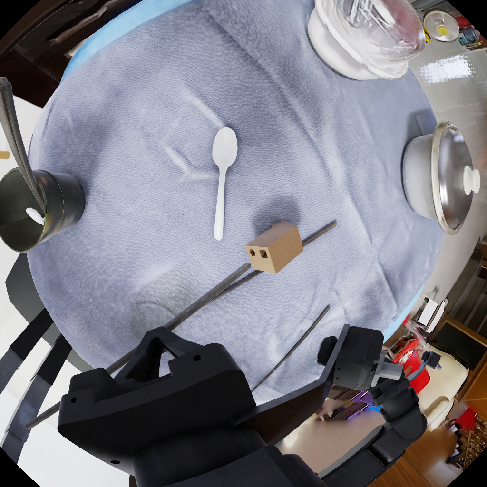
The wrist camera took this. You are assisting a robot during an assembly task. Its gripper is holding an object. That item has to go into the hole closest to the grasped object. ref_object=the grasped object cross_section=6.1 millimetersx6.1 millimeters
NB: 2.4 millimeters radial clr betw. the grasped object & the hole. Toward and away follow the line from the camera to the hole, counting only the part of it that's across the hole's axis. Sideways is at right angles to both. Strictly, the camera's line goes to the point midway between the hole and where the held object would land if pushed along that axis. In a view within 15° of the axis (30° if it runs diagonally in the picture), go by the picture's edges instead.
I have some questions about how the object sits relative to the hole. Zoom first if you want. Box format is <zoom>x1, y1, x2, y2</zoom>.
<zoom>190, 200, 290, 300</zoom>
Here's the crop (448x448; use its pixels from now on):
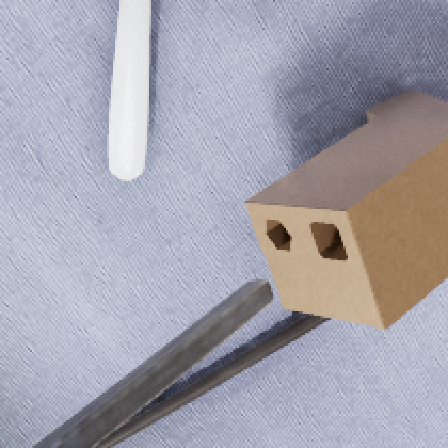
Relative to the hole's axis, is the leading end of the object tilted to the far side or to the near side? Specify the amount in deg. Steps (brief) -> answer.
If it were straight, the object would be seen about 60° from end-on
It's seen about 47° from end-on
Its back end leans 60 - 47 = 13° to the near side, so its leading end points to the far side
So: far side, 13°
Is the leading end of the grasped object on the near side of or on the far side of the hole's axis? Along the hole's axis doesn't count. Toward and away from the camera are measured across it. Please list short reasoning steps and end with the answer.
Leading end at [265, 287], hole at [328, 241]
Gap along the axis ≈ 26.9 mm
Pushed straight in, it lands at [341, 233]
Its miss has a component of 15.4 px to the near side
Scale that way ≈ 2.31 px/mm
Offset = 15.4 / 2.31 = 6.7 mm
So: near side
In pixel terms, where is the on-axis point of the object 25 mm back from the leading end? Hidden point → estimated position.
[198, 341]
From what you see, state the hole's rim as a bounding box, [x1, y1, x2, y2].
[307, 221, 349, 261]
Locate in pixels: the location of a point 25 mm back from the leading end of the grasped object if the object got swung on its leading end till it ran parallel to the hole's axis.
[185, 344]
